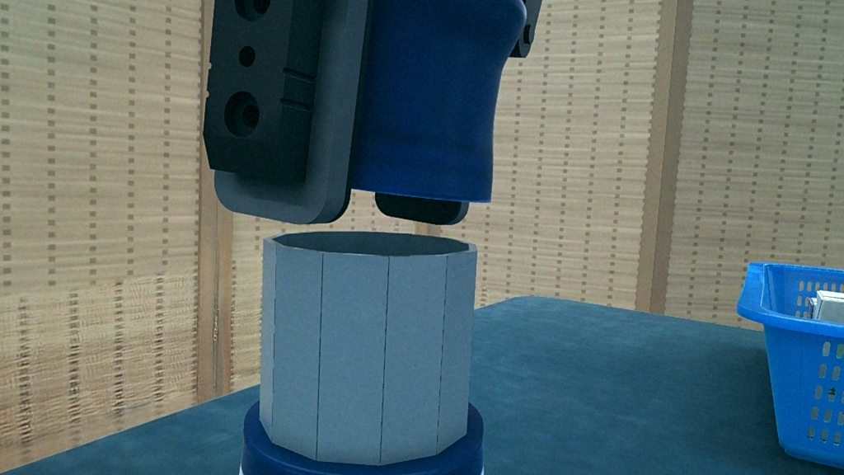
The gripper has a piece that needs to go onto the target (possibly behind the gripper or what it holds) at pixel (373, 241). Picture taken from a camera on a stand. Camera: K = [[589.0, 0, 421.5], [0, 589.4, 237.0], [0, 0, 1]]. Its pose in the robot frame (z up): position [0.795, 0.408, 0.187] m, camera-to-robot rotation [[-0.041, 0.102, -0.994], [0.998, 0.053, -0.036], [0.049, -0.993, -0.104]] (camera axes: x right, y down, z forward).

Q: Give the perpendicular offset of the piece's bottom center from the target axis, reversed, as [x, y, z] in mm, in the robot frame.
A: [4.9, 1.1, 0.0]
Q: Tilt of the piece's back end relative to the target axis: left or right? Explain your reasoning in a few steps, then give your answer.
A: Bottom at [373, 185]
30 mm back along its center line: [392, 29]
If it were straight, that would be at [379, 29]
The difference has a component of 13.1 px right
At about 5.21 px/mm, that's 13.1 / 5.21 = 2.5 mm
Its back end leans asin(2.5 / 30) = 5° that way, so its bottom points left
Answer: right
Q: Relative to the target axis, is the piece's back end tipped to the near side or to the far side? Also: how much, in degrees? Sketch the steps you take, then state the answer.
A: If it were straight, the piece would be seen about 89° from end-on
It's seen about 87° from end-on
Its back end leans 89 - 87 = 2° to the near side, so its bottom points to the far side
Answer: 2° to the near side
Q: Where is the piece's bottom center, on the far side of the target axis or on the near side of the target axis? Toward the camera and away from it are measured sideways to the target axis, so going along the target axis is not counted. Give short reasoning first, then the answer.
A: Bottom at [373, 185], target at [373, 241]
Gap along the axis ≈ 10.7 mm
Pushed straight on, it lands at [370, 238]
Its miss has a component of 2.8 px to the far side
Scale that way ≈ 0.57 px/mm
Offset = 2.8 / 0.57 = 4.9 mm
Answer: far side
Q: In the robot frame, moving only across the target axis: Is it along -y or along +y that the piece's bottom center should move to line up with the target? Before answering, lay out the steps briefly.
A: Move right ≈ 0.5 mm, along [-0.12, 0.99, 0.00]
Move to the far side ≈ -5.0 mm, along [-0.99, -0.12, 0.00]
y: 0.5 × 0.99 + -5.0 × -0.12 = 1.1 mm
Answer: +y
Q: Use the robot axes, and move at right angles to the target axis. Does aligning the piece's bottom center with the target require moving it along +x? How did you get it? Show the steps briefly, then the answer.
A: Move right ≈ 0.5 mm, along [-0.12, 0.99, 0.00]
Move to the far side ≈ -5.0 mm, along [-0.99, -0.12, 0.00]
x: 0.5 × -0.12 + -5.0 × -0.99 = 4.9 mm
Answer: yes
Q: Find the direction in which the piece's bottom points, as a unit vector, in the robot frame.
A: [-0.02, -0.09, -1.00]
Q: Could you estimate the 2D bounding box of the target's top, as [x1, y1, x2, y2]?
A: [265, 230, 477, 256]
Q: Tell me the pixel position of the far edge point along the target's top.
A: [373, 231]
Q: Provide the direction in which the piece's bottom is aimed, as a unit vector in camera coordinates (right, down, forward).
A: [-0.13, 0.98, 0.12]
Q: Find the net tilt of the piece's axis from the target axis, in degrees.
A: 5
